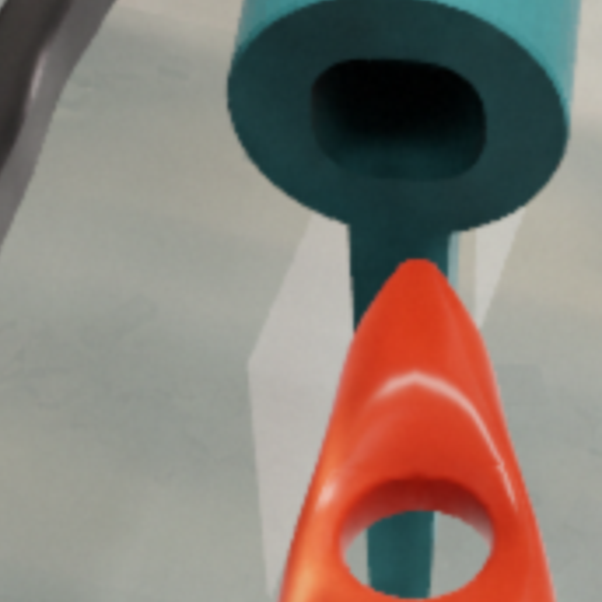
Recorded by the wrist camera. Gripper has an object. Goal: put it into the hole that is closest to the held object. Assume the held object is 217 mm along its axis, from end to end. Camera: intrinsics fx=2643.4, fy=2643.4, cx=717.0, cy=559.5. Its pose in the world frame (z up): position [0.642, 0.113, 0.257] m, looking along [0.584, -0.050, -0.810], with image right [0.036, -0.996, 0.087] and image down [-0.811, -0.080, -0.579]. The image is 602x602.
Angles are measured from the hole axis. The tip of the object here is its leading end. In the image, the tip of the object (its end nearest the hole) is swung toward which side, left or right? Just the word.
left
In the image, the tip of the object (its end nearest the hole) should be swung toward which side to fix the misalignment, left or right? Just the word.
right
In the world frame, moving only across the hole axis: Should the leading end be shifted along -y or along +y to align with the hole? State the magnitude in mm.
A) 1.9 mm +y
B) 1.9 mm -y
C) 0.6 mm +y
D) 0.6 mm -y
A
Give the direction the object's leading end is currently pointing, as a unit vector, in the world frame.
[1.00, 0.10, -0.01]
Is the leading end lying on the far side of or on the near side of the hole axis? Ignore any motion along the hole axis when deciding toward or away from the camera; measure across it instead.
Far side
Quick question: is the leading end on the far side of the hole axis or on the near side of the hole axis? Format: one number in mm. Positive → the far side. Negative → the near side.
11.4
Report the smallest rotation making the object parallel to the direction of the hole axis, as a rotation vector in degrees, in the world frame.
[0, 0, -5]
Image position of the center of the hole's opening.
(398, 121)
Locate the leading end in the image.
(418, 273)
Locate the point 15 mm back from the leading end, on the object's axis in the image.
(418, 426)
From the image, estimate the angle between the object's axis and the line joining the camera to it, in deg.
48
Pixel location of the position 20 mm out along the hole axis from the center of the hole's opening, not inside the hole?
(368, 325)
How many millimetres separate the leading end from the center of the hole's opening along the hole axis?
4.6 mm
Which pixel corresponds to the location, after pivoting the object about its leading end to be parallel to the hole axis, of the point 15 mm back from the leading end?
(398, 426)
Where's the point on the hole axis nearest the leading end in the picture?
(391, 165)
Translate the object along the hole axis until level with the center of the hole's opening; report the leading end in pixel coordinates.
(424, 229)
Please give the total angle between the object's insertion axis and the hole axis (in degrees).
5
